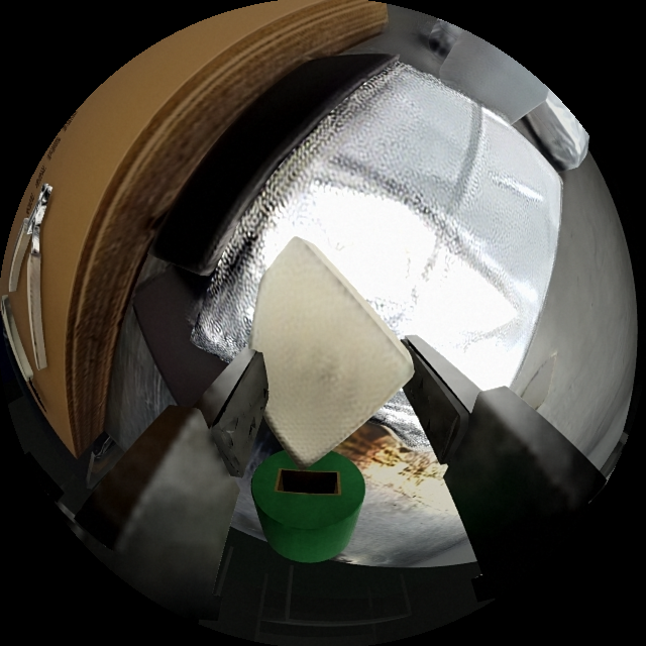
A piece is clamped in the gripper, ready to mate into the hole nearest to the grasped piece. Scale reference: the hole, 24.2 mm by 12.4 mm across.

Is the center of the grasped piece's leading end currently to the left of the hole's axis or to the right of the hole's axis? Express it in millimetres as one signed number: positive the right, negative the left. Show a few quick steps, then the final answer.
Leading end at (307, 461), hole at (308, 482)
Gap along the axis ≈ 13.4 mm
Pushed straight in, it lands at (307, 482)
Its miss has a component of 1.2 px to the left
Scale that way ≈ 2.42 px/mm
Offset = 1.2 / 2.42 = 0.5 mm
Answer: -0.5
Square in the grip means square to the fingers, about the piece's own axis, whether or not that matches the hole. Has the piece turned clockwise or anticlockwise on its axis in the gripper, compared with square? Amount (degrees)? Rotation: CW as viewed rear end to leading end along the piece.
clockwise, 18°
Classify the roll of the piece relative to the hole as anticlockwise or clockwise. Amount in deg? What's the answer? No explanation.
clockwise, 19°
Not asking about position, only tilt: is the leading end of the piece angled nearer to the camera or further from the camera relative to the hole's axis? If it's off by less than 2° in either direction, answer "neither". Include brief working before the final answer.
Leading end at (307, 461)
50 mm back along its center line: (308, 334)
If it were straight, that would be at (309, 335)
The difference has a component of 0.1 px further from the camera
At about 0.83 px/mm, that's 0.1 / 0.83 = 0.1 mm
Its rear end leans asin(0.1 / 50) = 0° that way
Answer: neither
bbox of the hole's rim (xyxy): [277, 469, 338, 493]
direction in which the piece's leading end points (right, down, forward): [-0.04, 0.98, 0.18]
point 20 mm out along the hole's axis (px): (308, 449)
